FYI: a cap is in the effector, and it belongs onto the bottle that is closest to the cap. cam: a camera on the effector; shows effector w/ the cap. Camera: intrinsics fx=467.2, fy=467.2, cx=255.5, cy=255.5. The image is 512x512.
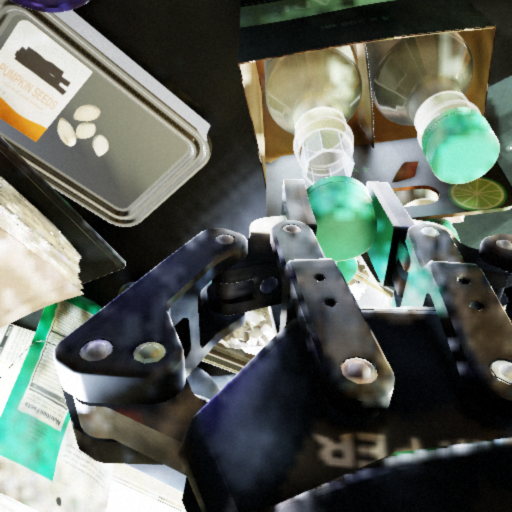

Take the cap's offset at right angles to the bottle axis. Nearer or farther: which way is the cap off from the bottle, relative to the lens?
Nearer
